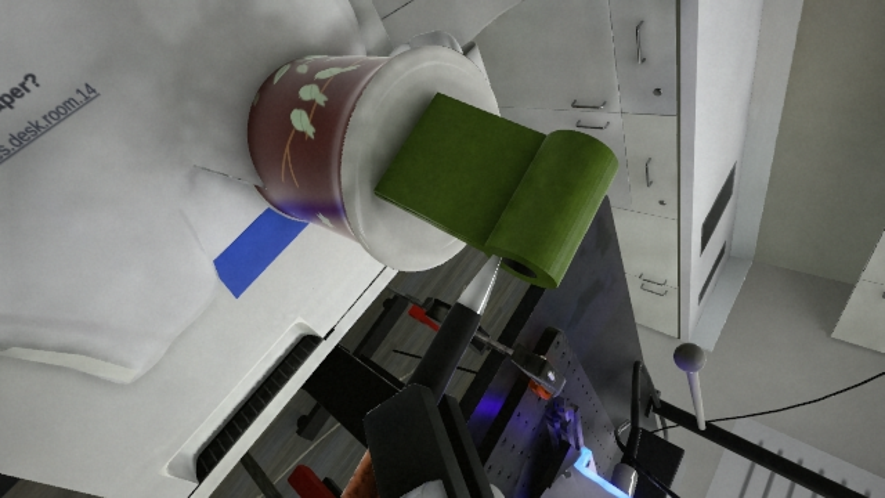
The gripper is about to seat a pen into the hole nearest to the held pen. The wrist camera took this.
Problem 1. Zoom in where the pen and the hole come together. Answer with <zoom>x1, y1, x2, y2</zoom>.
<zoom>420, 220, 590, 390</zoom>
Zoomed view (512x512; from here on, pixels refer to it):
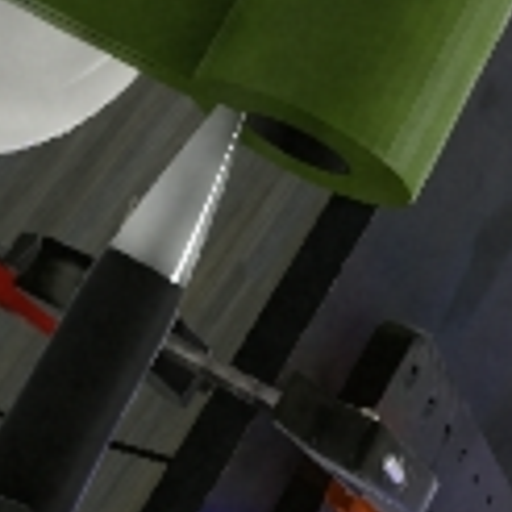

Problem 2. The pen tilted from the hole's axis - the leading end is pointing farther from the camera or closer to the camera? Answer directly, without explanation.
Closer

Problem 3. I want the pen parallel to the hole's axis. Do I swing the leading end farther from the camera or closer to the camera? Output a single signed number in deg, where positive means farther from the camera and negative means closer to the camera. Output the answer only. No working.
4

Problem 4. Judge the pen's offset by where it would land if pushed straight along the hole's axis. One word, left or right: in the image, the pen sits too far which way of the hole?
left

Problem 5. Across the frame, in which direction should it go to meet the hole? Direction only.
right

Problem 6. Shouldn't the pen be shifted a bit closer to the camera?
No

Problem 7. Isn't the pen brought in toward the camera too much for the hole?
Yes

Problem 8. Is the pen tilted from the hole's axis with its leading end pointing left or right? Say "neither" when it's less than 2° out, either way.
neither
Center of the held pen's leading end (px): (232, 112)
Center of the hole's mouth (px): (297, 144)
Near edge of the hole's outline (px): (304, 133)
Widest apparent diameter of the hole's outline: 107 px
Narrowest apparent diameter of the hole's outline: 26 px
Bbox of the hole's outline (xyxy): [249, 116, 345, 172]
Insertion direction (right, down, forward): [0.50, -0.84, 0.20]
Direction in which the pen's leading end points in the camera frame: [0.50, -0.86, 0.13]
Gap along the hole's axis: 1.7 mm
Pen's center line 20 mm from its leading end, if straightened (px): (141, 274)
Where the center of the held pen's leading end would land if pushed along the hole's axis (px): (239, 98)
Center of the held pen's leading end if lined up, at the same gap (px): (289, 157)
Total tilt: 4°
